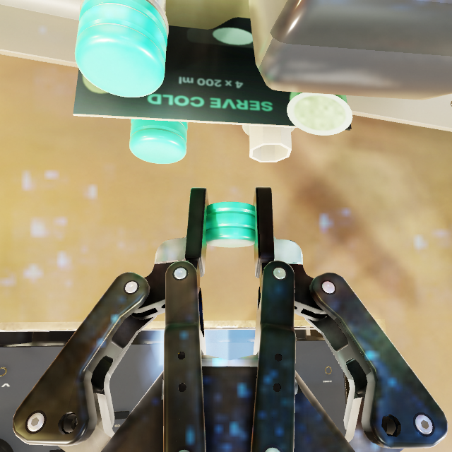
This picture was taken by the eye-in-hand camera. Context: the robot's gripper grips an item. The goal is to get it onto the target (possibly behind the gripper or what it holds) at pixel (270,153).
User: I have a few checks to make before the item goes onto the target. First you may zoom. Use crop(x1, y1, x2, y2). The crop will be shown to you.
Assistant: crop(140, 90, 310, 260)
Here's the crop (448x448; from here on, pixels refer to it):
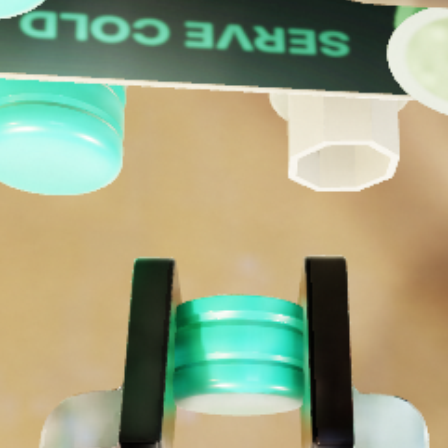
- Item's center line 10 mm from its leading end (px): [238, 368]
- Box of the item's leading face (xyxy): [169, 293, 308, 333]
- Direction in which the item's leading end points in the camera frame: [0.01, -0.97, 0.24]
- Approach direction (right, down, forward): [0.01, -0.97, 0.24]
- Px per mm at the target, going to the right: 5.6
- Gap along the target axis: 24.6 mm
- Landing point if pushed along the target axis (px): [239, 191]
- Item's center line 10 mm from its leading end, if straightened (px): [238, 368]
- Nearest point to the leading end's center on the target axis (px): [346, 298]
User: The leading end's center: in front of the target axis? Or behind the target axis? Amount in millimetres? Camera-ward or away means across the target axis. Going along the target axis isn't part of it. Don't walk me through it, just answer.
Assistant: 8.6 mm behind
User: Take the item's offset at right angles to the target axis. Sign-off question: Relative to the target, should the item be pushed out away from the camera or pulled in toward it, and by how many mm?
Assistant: In toward the camera, 8.6 mm
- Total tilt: 1°
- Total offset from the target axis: 20.9 mm
